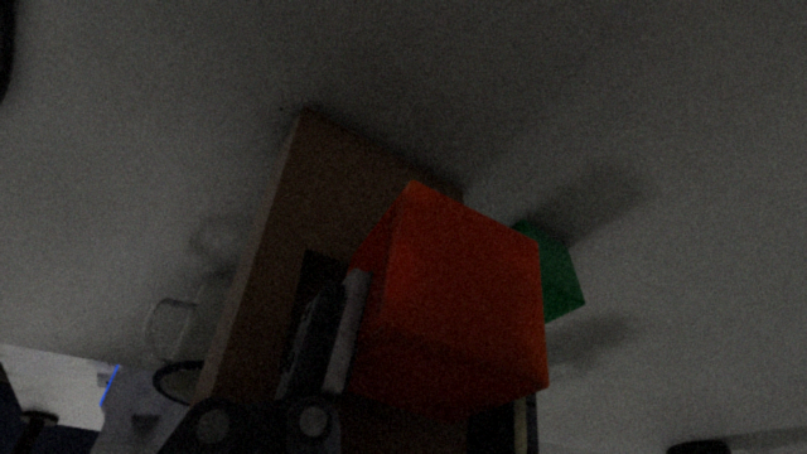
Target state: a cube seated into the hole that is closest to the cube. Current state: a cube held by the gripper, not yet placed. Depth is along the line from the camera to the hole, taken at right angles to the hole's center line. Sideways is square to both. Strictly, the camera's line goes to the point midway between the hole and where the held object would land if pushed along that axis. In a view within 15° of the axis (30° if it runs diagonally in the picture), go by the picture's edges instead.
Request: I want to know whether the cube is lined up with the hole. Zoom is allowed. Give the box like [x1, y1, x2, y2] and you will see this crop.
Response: [240, 130, 560, 450]
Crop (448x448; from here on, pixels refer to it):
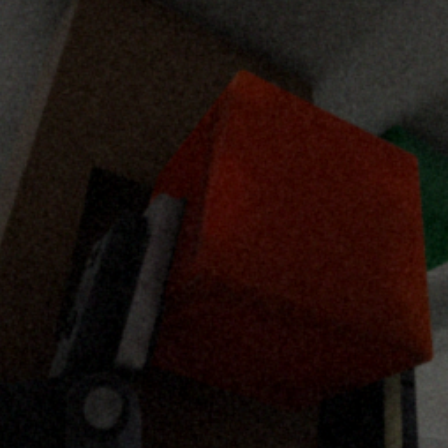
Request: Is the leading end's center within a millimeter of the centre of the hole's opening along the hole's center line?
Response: No
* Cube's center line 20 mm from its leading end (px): (259,257)
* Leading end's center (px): (220,287)
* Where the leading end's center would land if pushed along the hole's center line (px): (190,309)
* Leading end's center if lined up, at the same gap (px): (191,247)
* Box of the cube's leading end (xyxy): [105, 175, 306, 414]
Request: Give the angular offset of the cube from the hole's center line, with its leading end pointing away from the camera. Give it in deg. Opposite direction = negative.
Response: 7
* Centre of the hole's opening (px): (163,272)
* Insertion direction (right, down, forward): [-0.56, 0.56, 0.62]
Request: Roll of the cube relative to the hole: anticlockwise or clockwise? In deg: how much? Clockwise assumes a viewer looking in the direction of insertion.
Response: 6 deg clockwise
